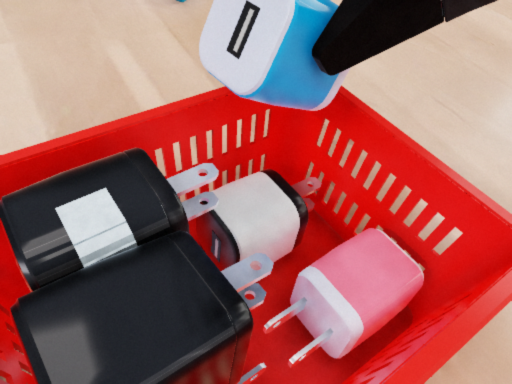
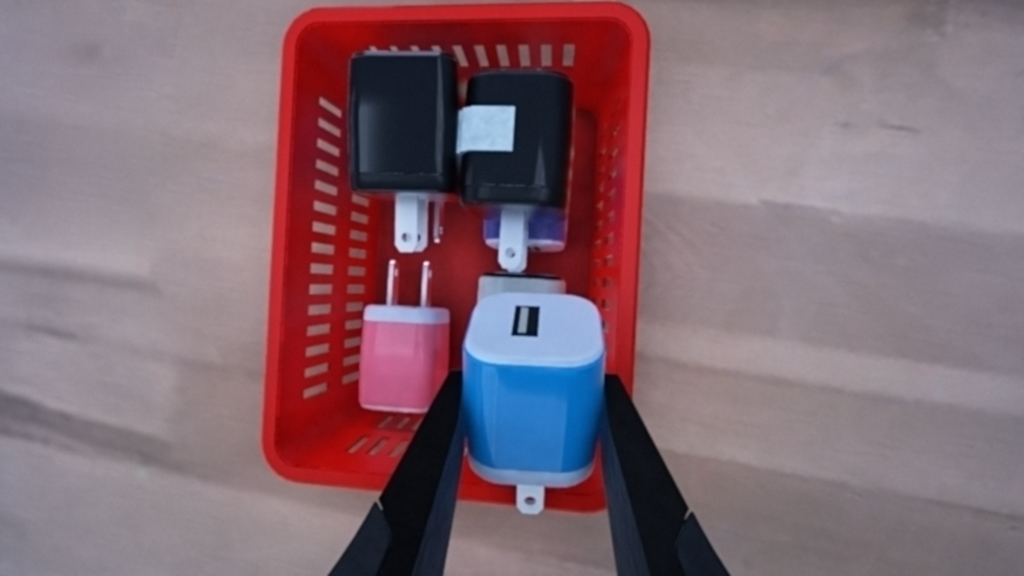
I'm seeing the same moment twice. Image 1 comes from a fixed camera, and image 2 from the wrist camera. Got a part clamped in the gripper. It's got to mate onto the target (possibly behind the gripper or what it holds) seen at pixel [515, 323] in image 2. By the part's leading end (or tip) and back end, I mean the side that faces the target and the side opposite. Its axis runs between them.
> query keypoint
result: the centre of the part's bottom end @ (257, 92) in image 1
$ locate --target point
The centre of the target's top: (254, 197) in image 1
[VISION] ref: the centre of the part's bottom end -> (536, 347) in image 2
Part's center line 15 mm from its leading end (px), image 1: (280, 45)
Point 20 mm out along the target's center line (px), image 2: (506, 327)
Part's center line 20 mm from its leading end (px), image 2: (532, 397)
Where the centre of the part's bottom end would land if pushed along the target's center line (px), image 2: (547, 337)
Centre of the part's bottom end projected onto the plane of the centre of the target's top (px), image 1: (246, 175)

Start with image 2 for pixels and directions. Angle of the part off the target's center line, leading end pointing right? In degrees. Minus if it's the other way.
-3

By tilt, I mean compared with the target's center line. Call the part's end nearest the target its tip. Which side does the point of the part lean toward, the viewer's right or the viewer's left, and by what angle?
The viewer's left, 3°

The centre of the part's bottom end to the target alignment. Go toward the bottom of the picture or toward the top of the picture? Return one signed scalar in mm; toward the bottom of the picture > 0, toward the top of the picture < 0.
-4

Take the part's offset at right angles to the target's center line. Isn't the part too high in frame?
No

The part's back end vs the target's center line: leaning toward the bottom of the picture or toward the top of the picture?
Down
